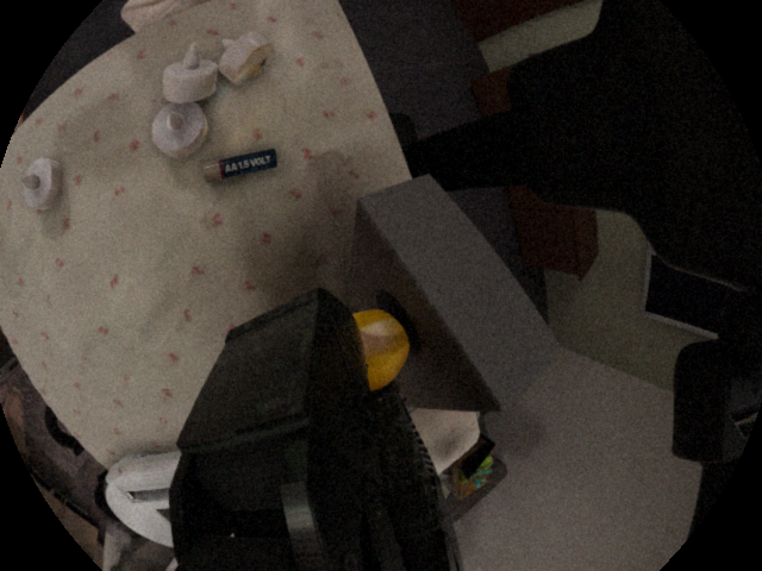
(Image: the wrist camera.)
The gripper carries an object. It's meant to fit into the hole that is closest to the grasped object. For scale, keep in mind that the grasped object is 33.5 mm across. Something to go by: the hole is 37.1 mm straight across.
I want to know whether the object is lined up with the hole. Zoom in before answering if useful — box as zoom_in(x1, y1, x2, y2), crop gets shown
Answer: zoom_in(350, 250, 500, 400)
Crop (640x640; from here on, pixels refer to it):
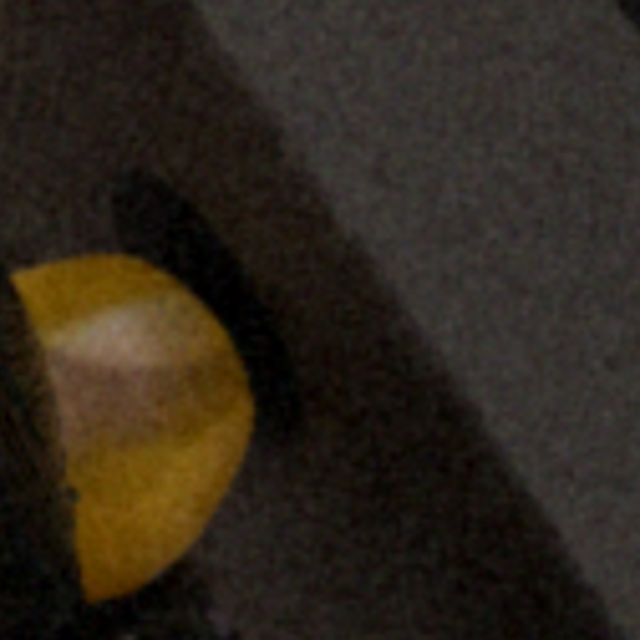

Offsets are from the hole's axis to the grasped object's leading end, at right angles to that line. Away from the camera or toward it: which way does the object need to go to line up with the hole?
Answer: away

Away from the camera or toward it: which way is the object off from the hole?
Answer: toward
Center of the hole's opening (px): [201, 316]
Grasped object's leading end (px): [203, 330]
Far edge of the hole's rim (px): [163, 340]
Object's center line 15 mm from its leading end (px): [88, 415]
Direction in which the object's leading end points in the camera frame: [0.78, -0.53, 0.33]
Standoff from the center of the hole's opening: 4.0 mm
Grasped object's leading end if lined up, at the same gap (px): [172, 333]
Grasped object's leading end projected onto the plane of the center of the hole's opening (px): [234, 312]
